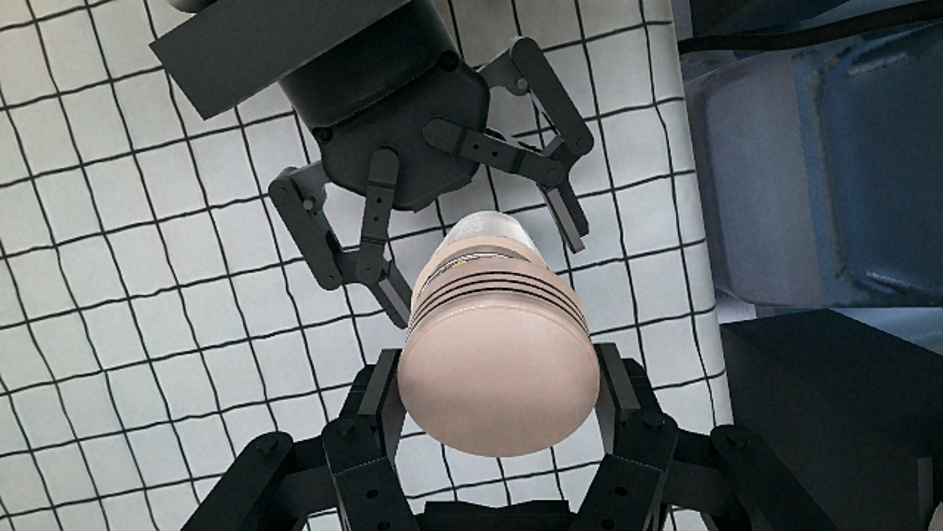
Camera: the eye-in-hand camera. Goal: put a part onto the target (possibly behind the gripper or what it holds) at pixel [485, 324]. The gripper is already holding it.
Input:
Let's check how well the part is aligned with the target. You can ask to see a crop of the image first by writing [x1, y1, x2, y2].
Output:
[370, 160, 660, 450]
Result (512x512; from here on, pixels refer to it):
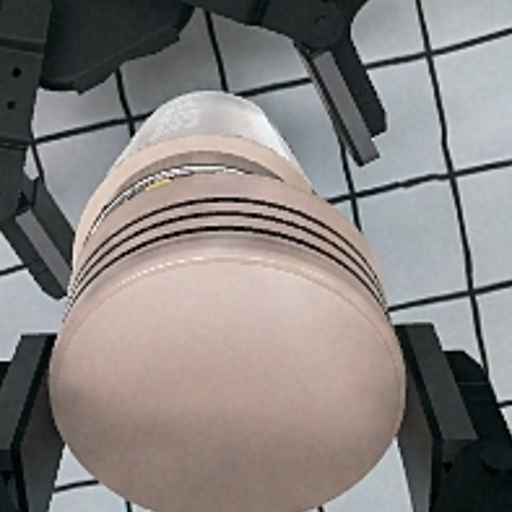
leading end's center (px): (225,311)
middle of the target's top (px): (203,291)
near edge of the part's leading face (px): (228,172)
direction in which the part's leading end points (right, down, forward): [0.04, -0.49, 0.87]
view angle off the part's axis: 36.5°
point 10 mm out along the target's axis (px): (203,305)
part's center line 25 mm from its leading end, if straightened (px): (227,354)
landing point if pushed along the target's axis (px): (225,293)
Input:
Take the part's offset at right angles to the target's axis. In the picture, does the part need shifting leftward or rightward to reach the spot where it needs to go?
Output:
It needs shifting leftward.
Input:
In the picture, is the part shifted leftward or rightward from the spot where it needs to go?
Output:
It's shifted rightward.
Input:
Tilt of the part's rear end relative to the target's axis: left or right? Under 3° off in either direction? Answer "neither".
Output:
neither
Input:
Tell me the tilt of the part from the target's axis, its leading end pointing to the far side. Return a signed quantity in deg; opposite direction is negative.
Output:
-19.4
